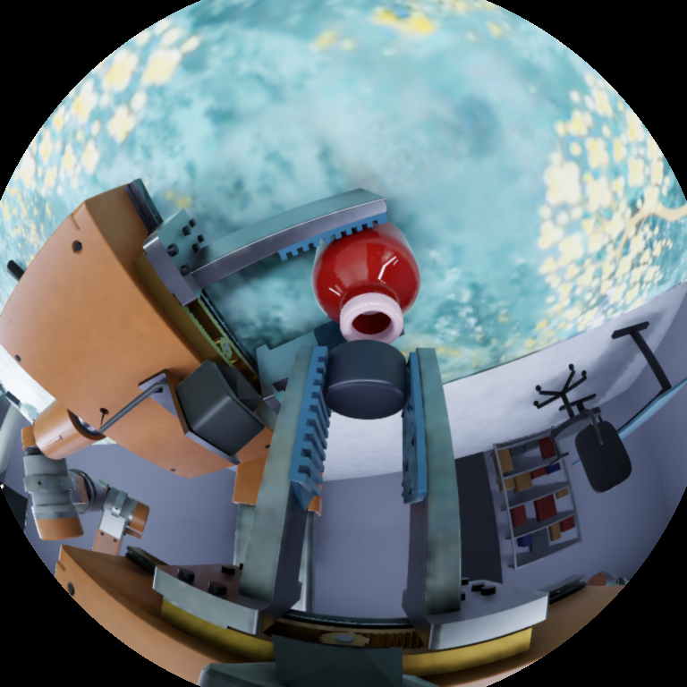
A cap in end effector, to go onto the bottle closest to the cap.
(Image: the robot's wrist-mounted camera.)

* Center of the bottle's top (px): (371, 328)
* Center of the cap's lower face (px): (366, 365)
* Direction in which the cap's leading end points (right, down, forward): [0.09, -0.76, 0.65]
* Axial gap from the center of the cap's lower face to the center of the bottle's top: 11.2 mm
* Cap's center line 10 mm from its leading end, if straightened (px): (368, 391)
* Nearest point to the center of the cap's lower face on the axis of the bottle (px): (374, 354)
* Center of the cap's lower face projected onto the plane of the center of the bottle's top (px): (364, 340)
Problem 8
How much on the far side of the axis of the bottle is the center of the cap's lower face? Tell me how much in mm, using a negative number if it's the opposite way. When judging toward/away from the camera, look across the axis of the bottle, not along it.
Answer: +5.3
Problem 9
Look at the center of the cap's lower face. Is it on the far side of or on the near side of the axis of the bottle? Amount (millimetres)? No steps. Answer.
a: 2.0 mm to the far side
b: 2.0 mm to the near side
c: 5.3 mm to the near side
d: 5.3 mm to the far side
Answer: d
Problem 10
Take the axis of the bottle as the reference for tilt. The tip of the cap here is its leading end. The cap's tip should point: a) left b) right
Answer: a
